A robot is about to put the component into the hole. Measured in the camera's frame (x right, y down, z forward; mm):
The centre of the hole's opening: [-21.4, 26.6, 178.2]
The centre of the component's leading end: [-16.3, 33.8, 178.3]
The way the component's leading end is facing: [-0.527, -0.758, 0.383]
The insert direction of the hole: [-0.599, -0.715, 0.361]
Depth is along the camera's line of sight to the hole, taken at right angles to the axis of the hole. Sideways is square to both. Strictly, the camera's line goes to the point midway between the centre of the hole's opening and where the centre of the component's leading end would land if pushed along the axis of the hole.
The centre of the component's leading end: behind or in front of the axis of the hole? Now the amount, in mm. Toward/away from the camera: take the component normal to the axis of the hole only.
Behind, 3 mm
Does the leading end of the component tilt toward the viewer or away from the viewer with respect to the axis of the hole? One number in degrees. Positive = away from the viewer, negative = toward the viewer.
0
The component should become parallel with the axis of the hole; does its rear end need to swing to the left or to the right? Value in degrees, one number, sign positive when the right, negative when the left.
+5
